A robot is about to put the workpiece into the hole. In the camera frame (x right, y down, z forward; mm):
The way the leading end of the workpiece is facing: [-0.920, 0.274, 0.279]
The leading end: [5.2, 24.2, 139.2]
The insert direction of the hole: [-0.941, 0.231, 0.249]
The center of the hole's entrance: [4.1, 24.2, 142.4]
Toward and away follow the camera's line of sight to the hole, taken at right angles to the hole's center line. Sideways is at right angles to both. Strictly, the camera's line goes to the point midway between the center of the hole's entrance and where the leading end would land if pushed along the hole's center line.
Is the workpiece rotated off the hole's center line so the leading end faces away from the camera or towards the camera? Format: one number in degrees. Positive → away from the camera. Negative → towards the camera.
2

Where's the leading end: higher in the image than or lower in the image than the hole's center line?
Lower

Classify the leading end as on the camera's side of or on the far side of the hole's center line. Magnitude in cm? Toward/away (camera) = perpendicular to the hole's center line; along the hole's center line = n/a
Camera's side, 0.3 cm

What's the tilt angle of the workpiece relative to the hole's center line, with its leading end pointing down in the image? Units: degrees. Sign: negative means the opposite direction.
2
